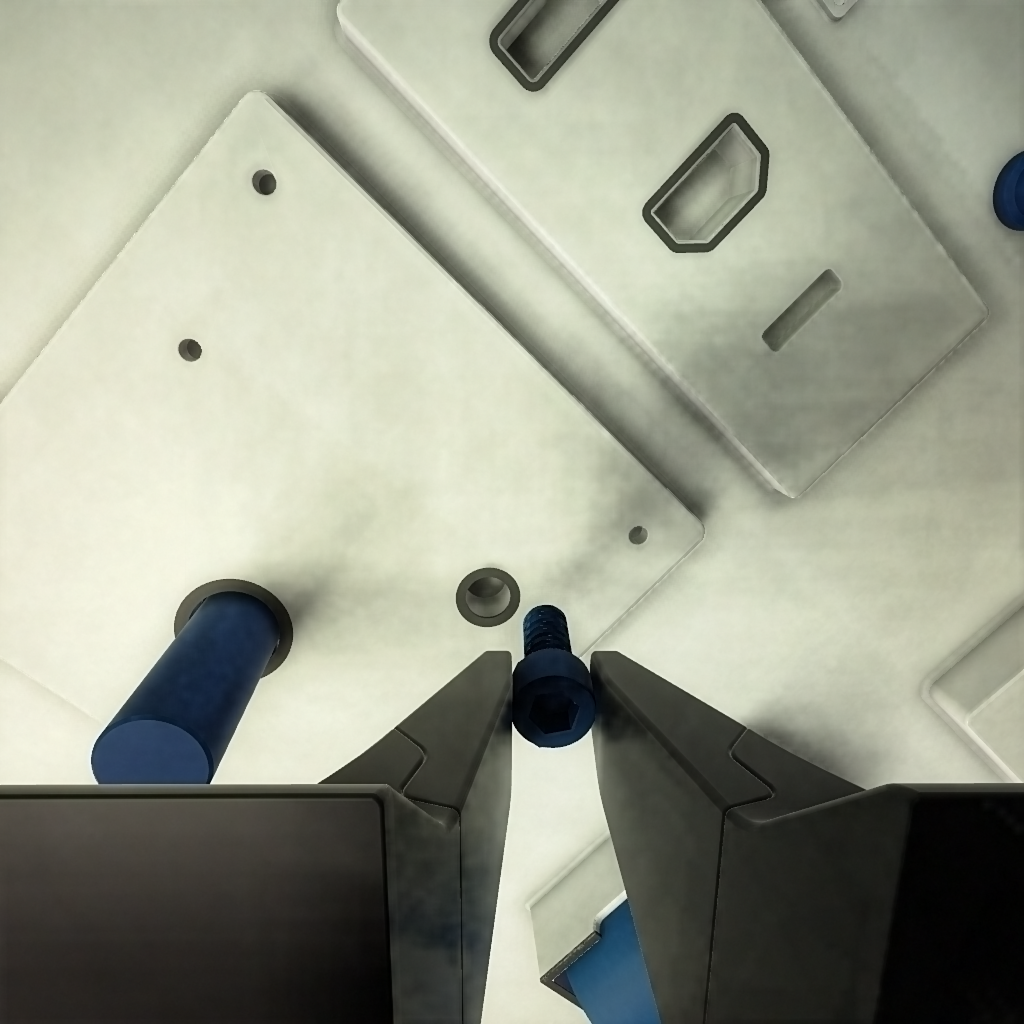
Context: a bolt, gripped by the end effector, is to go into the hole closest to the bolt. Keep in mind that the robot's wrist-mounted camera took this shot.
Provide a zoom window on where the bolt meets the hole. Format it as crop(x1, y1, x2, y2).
crop(460, 510, 690, 740)
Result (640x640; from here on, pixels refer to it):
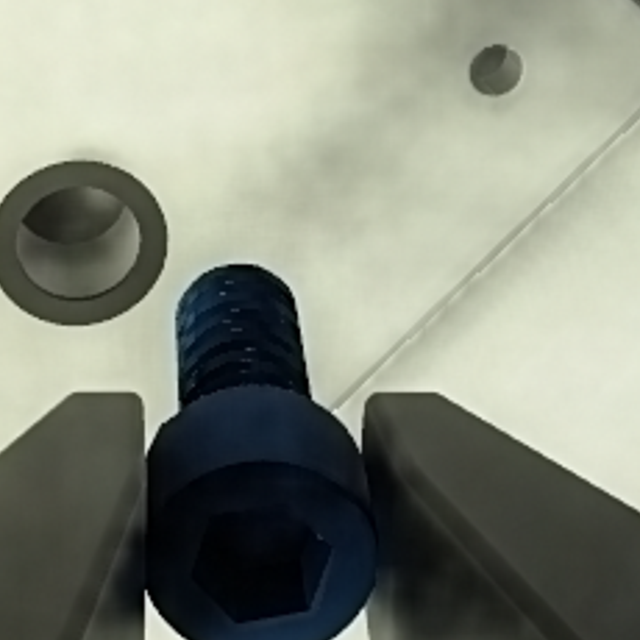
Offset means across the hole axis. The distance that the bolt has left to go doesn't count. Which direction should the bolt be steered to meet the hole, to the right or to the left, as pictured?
It should be steered to the left.
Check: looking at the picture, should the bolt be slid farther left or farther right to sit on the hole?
Farther left
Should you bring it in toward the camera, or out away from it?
In toward the camera
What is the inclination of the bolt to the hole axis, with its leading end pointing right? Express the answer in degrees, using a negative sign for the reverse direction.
6
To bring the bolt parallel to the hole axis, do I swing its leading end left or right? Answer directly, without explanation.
Left
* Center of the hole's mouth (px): [78, 244]
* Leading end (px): [236, 314]
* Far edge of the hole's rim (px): [92, 299]
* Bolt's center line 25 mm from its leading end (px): [257, 528]
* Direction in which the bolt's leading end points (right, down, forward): [0.00, -0.31, 0.95]
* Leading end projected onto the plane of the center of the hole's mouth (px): [216, 251]
